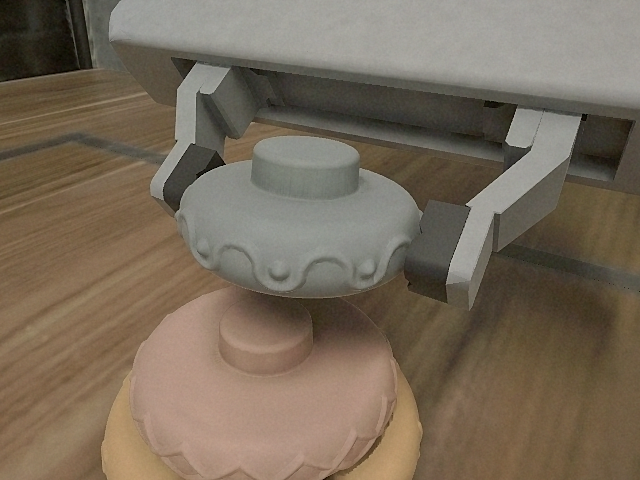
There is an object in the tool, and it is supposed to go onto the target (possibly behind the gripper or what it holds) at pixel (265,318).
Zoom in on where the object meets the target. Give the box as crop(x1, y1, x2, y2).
crop(170, 40, 520, 390)
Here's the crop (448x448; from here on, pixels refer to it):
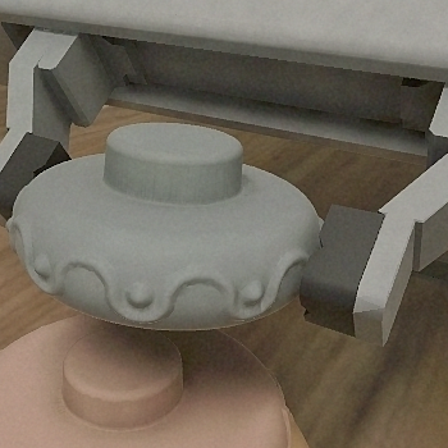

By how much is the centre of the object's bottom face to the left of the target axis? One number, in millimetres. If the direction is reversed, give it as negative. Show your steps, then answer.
Leading end at (166, 265), target at (122, 356)
Gap along the axis ≈ 21.2 mm
Pushed straight on, it lands at (165, 349)
Its miss has a component of 42.5 px to the right
Scale that way ≈ 4.57 px/mm
Offset = 42.5 / 4.57 = 9.3 mm
=> -9.3

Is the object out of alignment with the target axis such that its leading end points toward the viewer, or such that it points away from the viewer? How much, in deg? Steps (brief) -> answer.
If it were straight, the object would be seen about 61° from end-on
It's seen about 64° from end-on
Its top leans 64 - 61 = 3° away from the viewer, so its leading end points toward the viewer
=> toward, 3°

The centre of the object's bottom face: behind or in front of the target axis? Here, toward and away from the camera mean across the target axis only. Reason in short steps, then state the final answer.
Leading end at (166, 265), target at (122, 356)
Gap along the axis ≈ 21.2 mm
Pushed straight on, it lands at (165, 349)
Its miss has a component of 6.5 px away from the viewer
Scale that way ≈ 2.79 px/mm
Offset = 6.5 / 2.79 = 2.3 mm
=> behind
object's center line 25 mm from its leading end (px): (175, 146)
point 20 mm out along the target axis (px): (121, 276)
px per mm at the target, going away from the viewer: 2.8
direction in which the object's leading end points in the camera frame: [-0.08, 0.91, 0.41]
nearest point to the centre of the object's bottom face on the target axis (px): (121, 271)
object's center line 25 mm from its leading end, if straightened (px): (169, 148)
